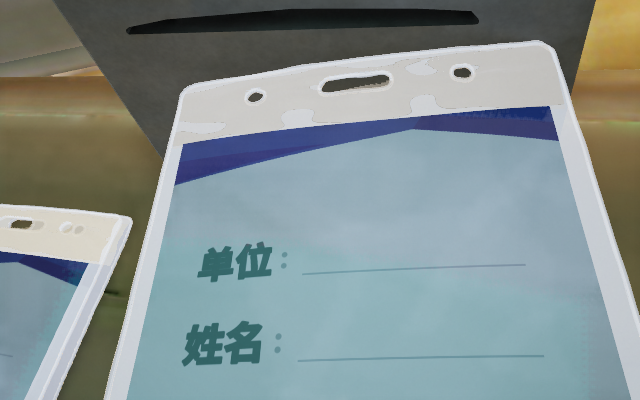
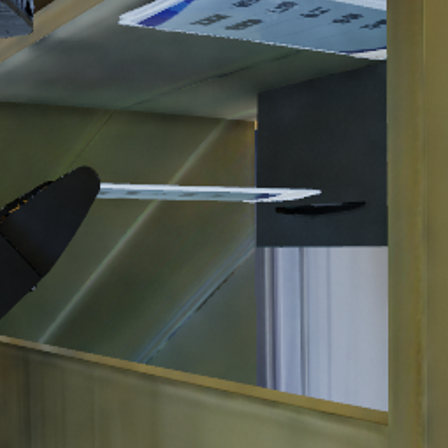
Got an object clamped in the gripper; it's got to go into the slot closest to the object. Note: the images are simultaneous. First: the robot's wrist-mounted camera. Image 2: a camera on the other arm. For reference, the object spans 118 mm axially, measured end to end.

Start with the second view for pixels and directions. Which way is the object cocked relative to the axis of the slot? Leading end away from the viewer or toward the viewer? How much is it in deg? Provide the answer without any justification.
Toward, 9°

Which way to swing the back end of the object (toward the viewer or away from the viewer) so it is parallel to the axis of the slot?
Toward

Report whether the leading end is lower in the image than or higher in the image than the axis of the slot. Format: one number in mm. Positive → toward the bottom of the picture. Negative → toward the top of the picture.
-5

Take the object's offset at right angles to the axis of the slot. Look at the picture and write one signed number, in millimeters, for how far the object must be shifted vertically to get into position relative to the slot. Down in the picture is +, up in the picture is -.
+5 mm

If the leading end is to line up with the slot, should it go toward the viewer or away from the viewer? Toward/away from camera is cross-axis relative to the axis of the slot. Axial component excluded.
Toward

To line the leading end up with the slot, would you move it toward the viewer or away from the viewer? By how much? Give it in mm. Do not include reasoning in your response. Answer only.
Toward, 15 mm
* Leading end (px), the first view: (355, 61)
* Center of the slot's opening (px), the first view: (284, 19)
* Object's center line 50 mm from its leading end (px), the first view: (357, 293)
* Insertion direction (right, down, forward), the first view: [0.19, -0.83, 0.53]
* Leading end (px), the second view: (290, 197)
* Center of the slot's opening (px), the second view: (317, 209)
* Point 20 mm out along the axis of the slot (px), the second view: (281, 208)
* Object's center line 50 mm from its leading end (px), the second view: (190, 194)
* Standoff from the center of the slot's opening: 6 mm
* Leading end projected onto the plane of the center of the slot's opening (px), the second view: (300, 197)
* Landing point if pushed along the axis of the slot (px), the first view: (359, 42)

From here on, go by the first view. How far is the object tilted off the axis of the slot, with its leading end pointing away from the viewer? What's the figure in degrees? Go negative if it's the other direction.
4

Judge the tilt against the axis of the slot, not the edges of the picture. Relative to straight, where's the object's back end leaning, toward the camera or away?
It's leaning toward the camera.
